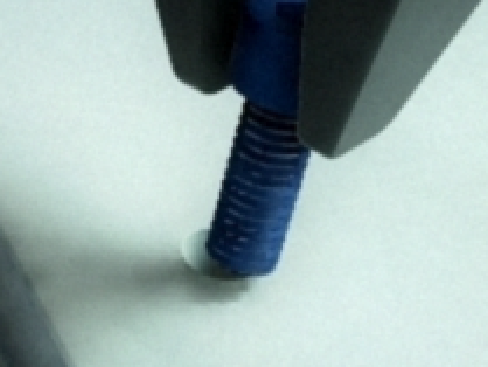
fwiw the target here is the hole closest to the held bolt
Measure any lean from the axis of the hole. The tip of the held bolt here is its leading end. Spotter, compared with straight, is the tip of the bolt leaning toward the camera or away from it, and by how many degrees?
Toward the camera, 7°
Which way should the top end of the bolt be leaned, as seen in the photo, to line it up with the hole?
Left
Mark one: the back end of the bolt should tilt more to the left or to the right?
left
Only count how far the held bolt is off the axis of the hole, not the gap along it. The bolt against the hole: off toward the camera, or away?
toward the camera
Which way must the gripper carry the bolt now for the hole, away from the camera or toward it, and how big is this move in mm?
Away from the camera, 3.9 mm.
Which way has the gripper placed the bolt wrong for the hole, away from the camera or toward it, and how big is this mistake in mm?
Toward the camera, 3.9 mm.
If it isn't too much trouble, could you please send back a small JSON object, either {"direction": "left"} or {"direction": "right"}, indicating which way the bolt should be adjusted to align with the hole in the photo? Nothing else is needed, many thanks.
{"direction": "left"}
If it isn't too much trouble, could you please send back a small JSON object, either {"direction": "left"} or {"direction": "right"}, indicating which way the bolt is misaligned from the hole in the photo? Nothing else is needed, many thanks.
{"direction": "right"}
